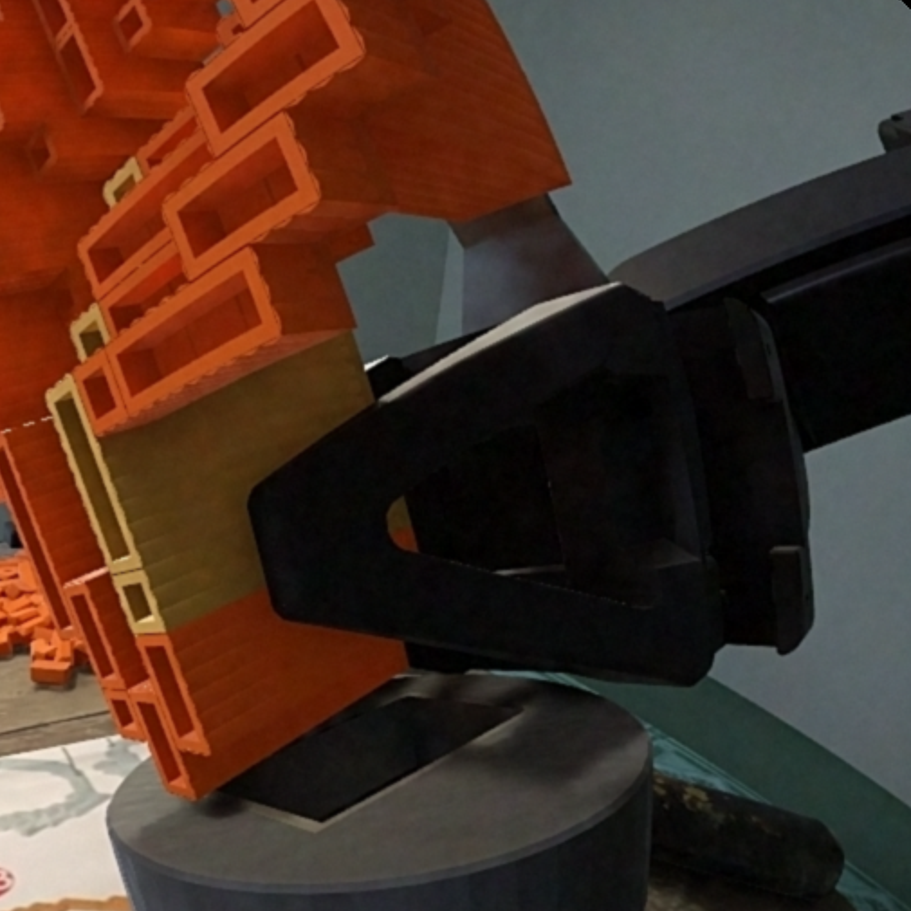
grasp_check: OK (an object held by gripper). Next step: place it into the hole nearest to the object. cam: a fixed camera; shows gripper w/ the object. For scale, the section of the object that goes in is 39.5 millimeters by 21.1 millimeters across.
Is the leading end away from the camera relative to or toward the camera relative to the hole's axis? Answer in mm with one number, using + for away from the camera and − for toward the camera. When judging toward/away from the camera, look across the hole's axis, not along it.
-3

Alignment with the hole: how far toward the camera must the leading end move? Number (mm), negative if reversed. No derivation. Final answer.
-3

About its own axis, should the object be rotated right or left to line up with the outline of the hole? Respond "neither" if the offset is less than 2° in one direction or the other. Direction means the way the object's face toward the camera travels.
neither

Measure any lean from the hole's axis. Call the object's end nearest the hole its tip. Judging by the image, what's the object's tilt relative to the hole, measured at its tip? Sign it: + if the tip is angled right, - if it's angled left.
6.0°

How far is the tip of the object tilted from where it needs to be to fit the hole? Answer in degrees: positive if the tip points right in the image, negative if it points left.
+6.0°

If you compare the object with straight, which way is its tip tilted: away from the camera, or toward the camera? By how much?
Away from the camera, 4.3 degrees

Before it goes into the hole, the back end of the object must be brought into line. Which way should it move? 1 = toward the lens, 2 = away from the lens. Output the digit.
2
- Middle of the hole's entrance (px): [373, 745]
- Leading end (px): [299, 725]
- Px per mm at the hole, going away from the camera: 2.4
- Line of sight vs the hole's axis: 71.0°
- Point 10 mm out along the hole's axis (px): [363, 675]
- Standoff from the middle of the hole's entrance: 5 mm
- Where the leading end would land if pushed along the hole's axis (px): [306, 763]
